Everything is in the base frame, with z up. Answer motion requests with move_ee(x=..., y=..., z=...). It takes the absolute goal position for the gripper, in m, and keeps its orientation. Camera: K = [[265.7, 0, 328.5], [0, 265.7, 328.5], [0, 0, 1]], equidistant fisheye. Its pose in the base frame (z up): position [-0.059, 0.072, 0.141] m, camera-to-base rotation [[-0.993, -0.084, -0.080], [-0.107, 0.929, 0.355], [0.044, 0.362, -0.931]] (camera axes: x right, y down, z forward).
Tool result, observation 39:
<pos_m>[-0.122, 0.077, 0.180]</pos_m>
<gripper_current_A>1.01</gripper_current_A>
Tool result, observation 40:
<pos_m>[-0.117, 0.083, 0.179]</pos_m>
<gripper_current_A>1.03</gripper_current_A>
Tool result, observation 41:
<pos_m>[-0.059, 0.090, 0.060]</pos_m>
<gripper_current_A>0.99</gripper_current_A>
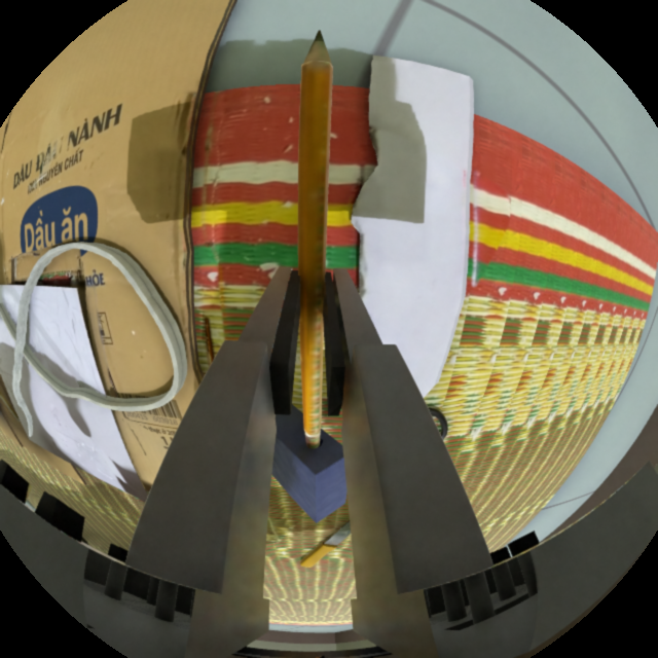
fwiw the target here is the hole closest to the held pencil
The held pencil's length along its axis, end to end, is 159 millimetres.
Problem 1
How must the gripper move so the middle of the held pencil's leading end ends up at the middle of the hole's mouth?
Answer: move_ee(x=-0.060, y=0.091, z=0.058)
